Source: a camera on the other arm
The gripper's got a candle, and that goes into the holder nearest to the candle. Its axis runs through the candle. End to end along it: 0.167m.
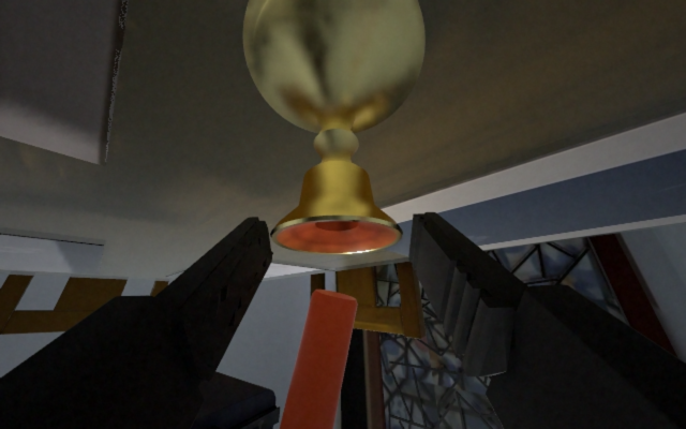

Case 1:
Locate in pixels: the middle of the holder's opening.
(337, 241)
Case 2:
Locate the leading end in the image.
(335, 294)
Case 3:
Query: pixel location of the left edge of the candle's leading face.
(313, 289)
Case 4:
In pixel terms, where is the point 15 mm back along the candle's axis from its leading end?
(321, 360)
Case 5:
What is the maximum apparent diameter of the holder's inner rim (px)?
115
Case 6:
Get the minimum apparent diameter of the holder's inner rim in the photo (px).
31
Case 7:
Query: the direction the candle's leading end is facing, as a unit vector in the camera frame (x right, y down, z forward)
[0.22, -0.95, 0.24]
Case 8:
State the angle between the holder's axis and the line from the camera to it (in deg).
75
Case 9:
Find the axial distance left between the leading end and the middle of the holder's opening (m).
0.0135
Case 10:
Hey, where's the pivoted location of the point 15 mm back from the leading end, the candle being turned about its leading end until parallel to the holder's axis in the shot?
(336, 365)
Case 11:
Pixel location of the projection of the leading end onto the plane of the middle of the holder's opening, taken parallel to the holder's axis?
(335, 241)
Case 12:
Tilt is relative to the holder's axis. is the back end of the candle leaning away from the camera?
yes
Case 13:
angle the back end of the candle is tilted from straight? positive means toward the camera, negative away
-8°
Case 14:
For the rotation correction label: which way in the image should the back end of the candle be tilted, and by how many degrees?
Right, 14°
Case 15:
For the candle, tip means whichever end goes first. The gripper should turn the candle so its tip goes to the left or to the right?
So the tip goes to the left.
